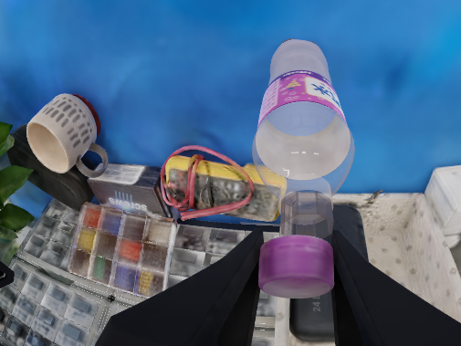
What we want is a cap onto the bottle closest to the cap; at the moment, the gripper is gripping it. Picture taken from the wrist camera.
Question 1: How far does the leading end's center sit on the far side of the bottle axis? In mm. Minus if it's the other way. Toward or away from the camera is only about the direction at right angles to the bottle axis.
0

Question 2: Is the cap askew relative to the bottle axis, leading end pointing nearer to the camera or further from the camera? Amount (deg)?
Nearer, 5°

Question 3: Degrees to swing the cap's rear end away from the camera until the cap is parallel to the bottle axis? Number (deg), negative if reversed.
-5

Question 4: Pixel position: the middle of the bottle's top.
(306, 228)

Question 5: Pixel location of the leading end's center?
(296, 251)

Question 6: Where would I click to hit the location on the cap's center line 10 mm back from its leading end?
(296, 273)

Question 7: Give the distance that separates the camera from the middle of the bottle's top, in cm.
12.2 cm

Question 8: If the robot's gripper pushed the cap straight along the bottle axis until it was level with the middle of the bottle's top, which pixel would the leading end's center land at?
(296, 229)

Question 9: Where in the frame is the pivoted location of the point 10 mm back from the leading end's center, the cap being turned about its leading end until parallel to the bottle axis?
(296, 272)
